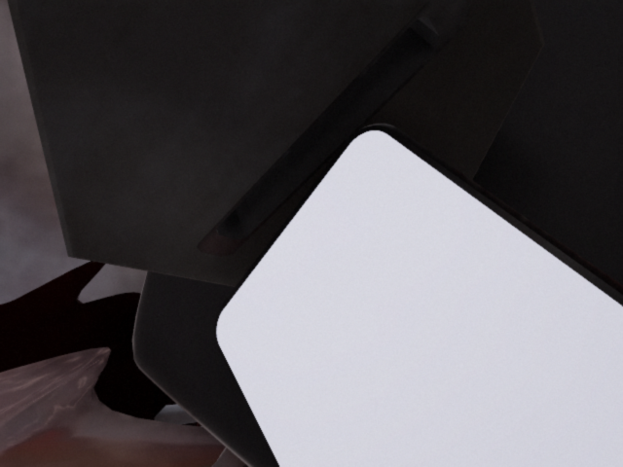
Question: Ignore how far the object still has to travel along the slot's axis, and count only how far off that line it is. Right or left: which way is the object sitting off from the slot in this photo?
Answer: left
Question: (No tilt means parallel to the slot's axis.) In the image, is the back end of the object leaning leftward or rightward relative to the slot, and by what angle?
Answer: Rightward, 11°
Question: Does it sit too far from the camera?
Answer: Yes.
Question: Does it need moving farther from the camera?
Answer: No.
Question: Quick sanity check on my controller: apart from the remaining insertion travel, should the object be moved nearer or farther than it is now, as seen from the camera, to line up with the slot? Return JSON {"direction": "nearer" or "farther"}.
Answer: {"direction": "nearer"}
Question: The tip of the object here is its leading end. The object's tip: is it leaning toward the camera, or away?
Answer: away
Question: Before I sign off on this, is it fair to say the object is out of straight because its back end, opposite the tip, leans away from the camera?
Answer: No
